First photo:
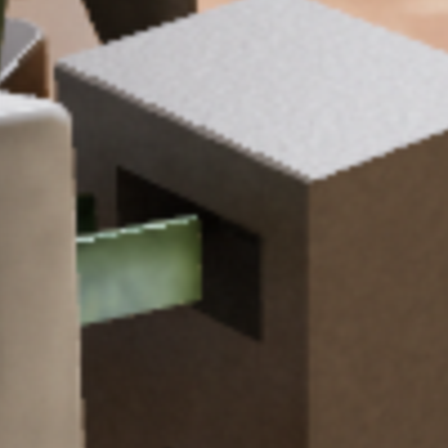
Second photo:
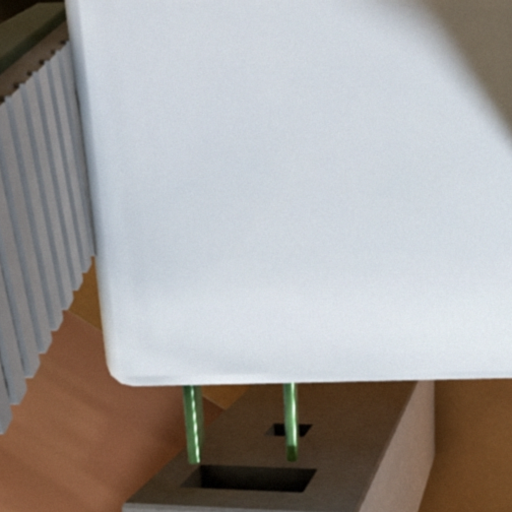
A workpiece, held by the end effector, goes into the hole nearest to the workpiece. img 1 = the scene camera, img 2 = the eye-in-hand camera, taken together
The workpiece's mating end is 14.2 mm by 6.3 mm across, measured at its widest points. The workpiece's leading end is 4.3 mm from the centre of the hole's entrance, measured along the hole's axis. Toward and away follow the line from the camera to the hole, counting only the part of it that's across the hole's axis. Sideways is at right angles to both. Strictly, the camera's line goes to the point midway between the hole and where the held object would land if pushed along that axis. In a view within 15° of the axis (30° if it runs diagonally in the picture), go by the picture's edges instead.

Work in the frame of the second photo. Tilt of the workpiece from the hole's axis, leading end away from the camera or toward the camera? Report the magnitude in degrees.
away, 8°

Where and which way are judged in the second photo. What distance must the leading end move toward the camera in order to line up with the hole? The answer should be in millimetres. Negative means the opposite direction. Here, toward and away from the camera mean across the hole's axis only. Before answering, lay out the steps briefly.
The second photo: leading end at [245, 452], hole at [249, 477]
The first photo: leading end at [143, 244], hole at [187, 252]
Let g be the gap along the axis, d the offset away from the second photo's camera, and s the offset to the right in the second photo
s ≈ -0.4 mm
In the second photo it looks 3.4 mm out along the axis: 0.94 g + 0.34 d = 3.4
In the first photo it looks -1.8 mm across the axis (down is positive): 0.96 d - 0.28 s = -1.8
Solving: g = 4.3 mm, d = -2.0 mm
Final answer: -2.0

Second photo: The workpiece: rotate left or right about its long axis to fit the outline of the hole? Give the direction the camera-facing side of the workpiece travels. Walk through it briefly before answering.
Across its leading end, its midline runs from [191, 453] to [298, 451]
Matched to the hole, that would run from [194, 448] to [297, 456]
So it's rolled about 12° right
Final answer: left
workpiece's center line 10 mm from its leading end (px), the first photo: [40, 264]
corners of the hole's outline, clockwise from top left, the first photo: [116, 164], [261, 236], [262, 345], [118, 267]
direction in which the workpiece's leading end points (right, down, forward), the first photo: [0.83, -0.05, 0.56]
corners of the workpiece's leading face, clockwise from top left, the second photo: [194, 443], [299, 440], [297, 462], [188, 464]
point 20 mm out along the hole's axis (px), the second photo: [241, 333]
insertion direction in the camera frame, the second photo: [0.03, 0.97, 0.22]
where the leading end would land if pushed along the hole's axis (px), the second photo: [246, 483]
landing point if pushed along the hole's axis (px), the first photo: [185, 228]
